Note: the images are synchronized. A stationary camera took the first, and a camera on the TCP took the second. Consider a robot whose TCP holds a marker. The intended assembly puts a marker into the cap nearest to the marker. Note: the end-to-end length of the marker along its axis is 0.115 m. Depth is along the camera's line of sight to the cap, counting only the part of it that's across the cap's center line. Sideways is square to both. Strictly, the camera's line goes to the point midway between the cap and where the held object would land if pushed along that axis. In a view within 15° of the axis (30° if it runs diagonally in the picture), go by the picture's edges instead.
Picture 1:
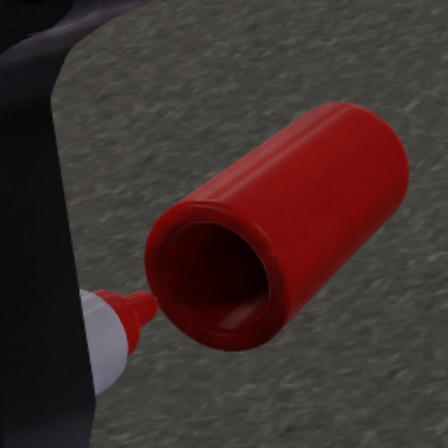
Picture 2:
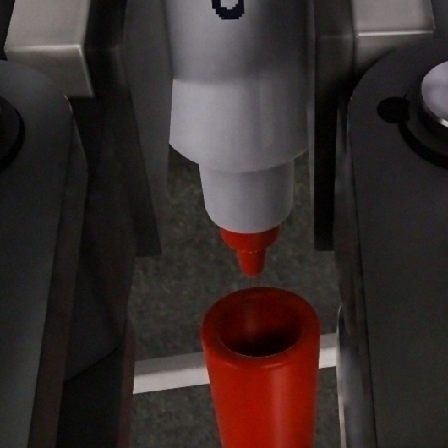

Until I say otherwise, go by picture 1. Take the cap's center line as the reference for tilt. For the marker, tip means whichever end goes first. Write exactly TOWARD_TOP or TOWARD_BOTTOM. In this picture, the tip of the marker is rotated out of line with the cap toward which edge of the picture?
TOWARD_BOTTOM
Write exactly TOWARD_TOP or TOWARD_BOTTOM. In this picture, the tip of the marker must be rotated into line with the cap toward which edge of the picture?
TOWARD_TOP
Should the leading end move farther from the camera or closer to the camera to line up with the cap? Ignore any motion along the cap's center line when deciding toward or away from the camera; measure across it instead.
farther
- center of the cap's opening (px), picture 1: (213, 279)
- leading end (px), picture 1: (156, 298)
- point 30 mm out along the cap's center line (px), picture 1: (54, 415)
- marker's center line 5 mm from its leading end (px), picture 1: (127, 314)
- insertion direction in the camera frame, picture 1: [0.56, -0.44, 0.70]
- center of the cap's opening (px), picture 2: (259, 323)
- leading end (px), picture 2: (253, 277)
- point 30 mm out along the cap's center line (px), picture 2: (246, 127)
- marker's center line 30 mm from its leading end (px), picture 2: (241, 76)
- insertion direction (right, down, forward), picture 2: [0.06, 0.80, 0.60]
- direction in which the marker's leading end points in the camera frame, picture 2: [0.04, 0.72, 0.70]
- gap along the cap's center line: 10 mm
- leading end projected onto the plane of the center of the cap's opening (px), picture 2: (257, 336)
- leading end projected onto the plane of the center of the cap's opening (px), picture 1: (208, 254)
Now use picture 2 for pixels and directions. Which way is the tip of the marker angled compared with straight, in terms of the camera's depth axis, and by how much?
Away from the camera, 7°
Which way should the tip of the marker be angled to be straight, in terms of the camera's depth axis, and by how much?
Toward the camera, 7°
